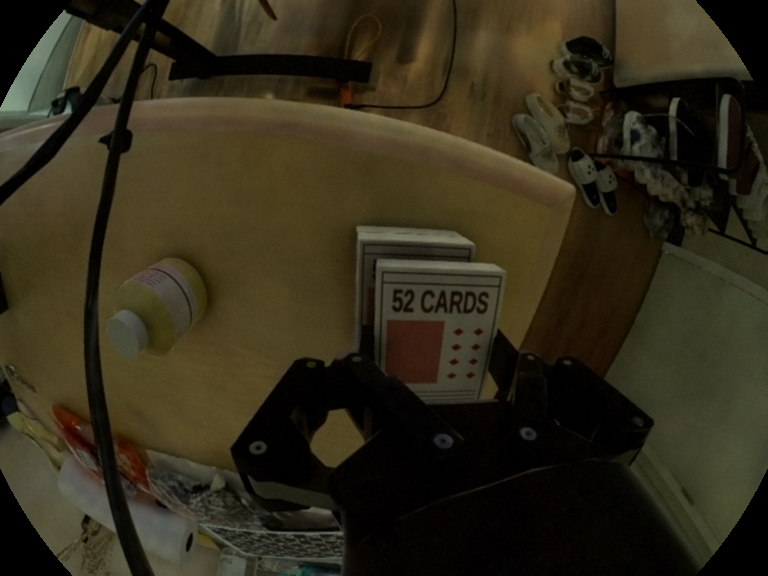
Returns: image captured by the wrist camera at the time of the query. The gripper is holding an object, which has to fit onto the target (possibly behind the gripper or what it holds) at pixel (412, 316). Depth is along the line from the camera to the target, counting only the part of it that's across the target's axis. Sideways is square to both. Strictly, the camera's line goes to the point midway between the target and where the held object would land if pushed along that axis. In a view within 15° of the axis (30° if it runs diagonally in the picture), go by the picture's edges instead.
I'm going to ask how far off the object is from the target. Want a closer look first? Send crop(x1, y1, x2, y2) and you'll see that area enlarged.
crop(280, 200, 590, 510)
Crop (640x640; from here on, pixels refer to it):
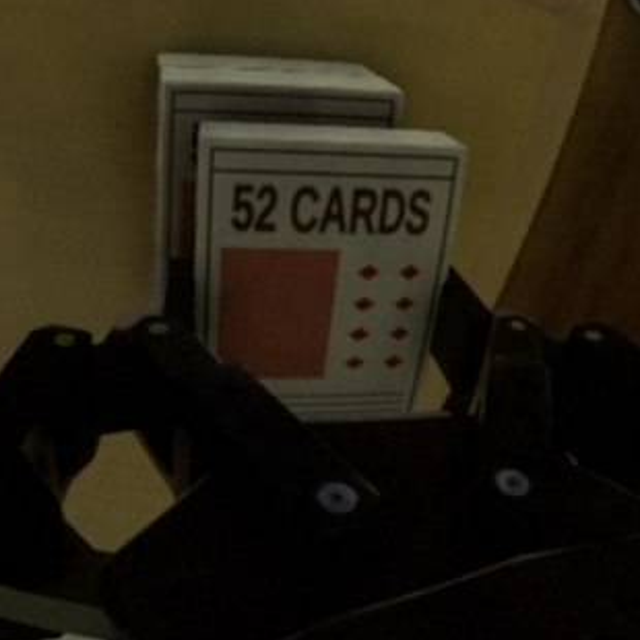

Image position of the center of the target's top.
(272, 240)

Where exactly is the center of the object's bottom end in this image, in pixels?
(311, 283)

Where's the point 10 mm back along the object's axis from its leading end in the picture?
(317, 299)

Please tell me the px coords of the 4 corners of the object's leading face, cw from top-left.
(199, 120), (442, 131), (395, 406), (192, 408)

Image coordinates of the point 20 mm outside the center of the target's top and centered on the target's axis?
(285, 277)

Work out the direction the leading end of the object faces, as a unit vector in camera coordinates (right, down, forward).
[-0.01, -0.29, 0.96]

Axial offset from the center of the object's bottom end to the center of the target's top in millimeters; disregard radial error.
8.7 mm

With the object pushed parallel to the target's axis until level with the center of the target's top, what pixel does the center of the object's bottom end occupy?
(305, 267)

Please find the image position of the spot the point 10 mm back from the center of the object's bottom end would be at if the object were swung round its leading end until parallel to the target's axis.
(319, 303)

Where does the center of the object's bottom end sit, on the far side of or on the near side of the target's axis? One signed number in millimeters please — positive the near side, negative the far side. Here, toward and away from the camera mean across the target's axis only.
-12.7

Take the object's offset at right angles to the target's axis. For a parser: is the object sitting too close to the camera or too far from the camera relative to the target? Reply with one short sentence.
It is too far from the camera.

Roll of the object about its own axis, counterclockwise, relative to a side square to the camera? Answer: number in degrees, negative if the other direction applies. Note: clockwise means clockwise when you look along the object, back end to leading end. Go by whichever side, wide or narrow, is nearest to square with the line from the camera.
-22.5

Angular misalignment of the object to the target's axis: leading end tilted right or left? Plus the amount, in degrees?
1.9 degrees right

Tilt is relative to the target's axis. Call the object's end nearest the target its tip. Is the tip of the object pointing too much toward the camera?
No

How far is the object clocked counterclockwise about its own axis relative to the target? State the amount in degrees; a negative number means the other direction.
0.9
